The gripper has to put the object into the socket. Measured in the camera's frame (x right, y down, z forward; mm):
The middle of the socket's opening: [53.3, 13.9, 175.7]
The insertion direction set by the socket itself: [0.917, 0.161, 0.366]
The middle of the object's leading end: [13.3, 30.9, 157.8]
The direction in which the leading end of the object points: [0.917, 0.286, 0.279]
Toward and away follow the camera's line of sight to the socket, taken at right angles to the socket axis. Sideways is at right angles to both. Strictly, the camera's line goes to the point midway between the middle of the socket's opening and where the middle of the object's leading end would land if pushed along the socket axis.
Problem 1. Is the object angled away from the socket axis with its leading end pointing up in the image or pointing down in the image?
down

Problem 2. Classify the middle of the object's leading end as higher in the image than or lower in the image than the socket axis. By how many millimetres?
lower, 23.8 mm

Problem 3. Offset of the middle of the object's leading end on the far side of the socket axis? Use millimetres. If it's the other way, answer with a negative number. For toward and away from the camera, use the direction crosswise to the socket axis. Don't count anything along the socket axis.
-0.6

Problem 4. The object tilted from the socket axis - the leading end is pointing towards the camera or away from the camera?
towards
